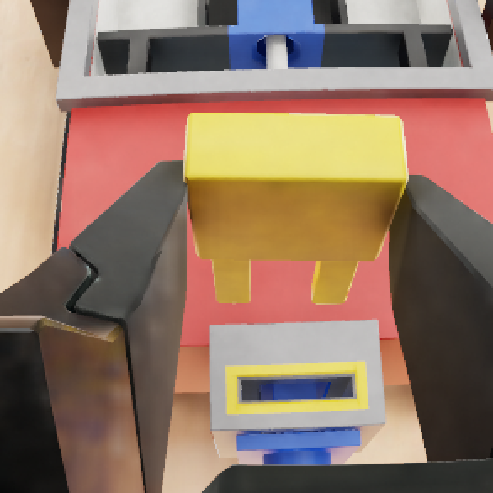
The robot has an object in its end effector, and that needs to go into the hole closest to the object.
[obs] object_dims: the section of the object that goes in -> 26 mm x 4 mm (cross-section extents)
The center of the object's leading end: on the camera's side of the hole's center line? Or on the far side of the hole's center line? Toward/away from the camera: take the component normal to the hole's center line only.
Far side
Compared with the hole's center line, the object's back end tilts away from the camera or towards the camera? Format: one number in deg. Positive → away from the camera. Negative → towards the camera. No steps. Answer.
-0.2
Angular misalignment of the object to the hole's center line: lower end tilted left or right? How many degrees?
Left, 0.5 degrees
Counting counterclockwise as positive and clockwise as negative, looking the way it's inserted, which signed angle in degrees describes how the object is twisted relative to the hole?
-2.3°
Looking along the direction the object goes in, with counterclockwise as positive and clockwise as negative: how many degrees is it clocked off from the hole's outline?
-2.3°
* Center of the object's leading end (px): [280, 300]
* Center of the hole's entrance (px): [297, 387]
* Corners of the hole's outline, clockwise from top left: [237, 376], [355, 372], [357, 398], [238, 403]
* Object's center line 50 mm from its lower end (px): [292, 183]
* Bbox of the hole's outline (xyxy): [237, 372, 357, 403]
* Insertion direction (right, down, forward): [0.01, 0.45, 0.89]
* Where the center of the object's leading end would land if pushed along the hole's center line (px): [276, 342]
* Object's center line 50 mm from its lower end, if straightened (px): [289, 181]
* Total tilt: 0.5 degrees
